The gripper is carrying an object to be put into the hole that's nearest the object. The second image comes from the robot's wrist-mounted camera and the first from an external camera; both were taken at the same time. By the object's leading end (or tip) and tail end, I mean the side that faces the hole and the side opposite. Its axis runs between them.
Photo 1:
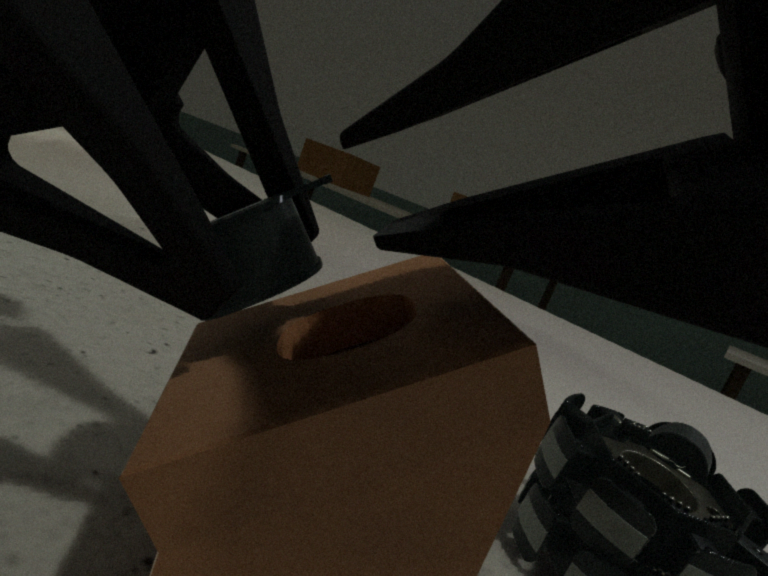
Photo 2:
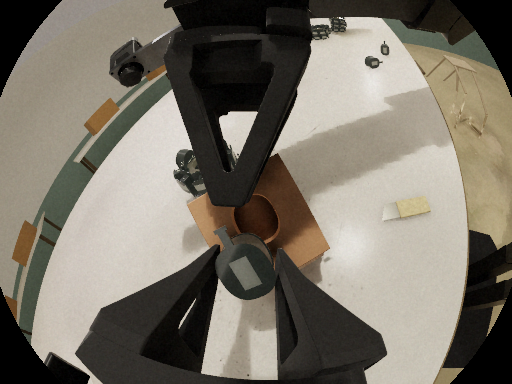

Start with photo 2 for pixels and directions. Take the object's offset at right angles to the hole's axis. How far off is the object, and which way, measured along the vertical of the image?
23.0 mm toward the bottom

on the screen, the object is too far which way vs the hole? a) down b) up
a

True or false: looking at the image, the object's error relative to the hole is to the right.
False

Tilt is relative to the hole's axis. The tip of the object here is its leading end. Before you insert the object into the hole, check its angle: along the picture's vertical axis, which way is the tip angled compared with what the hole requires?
Up
